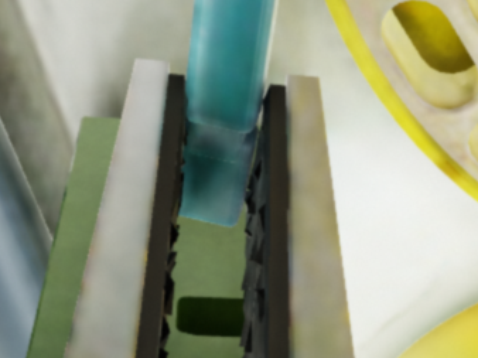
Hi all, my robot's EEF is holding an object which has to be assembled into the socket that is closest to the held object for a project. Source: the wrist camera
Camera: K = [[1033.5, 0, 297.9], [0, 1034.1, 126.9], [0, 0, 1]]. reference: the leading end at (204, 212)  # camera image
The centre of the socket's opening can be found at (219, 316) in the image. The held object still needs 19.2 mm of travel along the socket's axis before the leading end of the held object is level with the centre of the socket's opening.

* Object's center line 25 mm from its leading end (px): (226, 48)
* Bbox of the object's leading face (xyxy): [164, 192, 243, 232]
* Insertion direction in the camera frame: [-0.09, 0.82, 0.57]
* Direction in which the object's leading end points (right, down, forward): [-0.16, 0.82, 0.55]
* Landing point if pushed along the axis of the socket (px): (198, 316)
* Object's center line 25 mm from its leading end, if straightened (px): (213, 48)
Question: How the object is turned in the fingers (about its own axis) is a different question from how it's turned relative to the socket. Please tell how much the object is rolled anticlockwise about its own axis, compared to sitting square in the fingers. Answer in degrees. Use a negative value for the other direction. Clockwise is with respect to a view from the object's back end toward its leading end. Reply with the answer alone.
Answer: -12.4
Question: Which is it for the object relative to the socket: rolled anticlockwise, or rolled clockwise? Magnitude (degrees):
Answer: Clockwise, 12.7 deg
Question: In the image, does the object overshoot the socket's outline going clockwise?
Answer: Yes.
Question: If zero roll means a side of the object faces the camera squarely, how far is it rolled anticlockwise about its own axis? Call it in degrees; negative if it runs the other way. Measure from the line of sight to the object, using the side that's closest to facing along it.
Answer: -9.7
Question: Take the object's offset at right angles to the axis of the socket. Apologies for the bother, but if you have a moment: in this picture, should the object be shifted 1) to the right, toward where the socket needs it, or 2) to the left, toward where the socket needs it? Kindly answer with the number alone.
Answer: 1
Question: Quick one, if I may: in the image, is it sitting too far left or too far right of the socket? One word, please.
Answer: left
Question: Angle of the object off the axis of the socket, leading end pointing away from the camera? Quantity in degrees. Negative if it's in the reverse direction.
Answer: -0.6
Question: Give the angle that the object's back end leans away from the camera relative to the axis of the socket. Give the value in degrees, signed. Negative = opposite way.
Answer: 0.6
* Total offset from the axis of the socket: 2.9 mm
